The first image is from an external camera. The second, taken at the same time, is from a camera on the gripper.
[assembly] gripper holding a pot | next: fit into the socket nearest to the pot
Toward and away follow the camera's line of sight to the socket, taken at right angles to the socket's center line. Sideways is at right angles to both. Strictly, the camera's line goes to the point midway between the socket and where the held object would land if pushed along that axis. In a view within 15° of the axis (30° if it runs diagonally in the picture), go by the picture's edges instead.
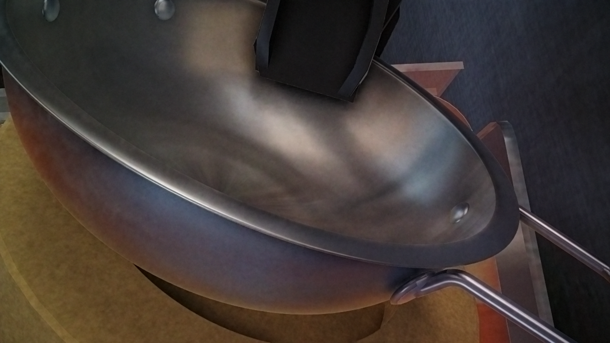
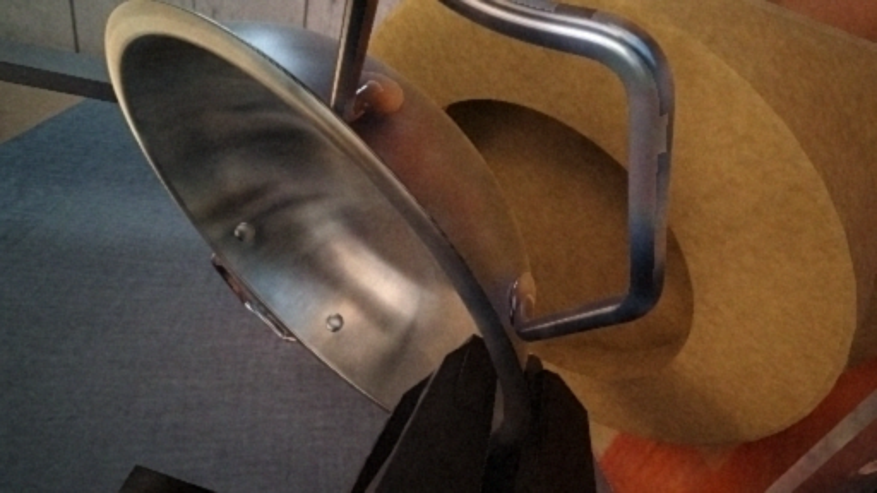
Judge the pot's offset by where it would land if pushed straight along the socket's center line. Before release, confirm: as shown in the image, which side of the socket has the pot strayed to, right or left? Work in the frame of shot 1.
Left

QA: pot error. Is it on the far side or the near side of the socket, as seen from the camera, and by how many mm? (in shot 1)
Near side, 28.3 mm

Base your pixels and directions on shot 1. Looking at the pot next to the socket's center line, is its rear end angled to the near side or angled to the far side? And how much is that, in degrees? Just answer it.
5° to the far side

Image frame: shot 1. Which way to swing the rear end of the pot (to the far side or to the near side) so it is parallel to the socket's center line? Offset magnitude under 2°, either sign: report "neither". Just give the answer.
near side
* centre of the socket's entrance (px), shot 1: [261, 211]
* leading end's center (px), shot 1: [215, 205]
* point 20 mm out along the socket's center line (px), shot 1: [294, 150]
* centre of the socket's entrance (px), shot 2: [519, 255]
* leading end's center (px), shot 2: [402, 192]
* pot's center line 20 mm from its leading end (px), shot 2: [338, 247]
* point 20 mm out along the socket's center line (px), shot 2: [468, 305]
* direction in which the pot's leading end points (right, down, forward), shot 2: [0.60, -0.62, 0.50]
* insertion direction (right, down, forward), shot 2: [0.67, -0.57, 0.47]
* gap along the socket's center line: 16.5 mm
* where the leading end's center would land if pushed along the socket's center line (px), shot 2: [450, 157]
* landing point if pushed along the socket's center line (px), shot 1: [188, 261]
